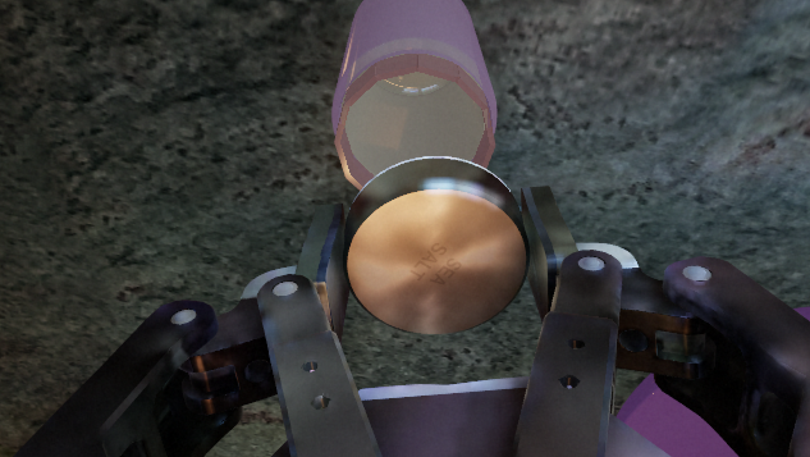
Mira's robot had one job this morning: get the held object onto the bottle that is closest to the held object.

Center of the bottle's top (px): [415, 143]
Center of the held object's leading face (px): [433, 233]
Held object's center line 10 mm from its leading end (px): [436, 256]
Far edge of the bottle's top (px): [418, 212]
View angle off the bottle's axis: 24.7°
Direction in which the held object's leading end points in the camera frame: [-0.03, -0.52, 0.85]
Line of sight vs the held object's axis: 33.9°
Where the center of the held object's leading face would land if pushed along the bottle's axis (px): [433, 226]
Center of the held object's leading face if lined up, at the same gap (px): [415, 149]

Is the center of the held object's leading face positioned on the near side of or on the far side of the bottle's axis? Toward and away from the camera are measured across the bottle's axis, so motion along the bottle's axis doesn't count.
Far side

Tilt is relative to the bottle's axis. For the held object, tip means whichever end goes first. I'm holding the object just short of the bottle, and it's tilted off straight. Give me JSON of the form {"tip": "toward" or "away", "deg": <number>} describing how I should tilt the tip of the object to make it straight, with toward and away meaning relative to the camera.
{"tip": "away", "deg": 1.8}

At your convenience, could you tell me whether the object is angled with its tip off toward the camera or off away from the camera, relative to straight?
Toward
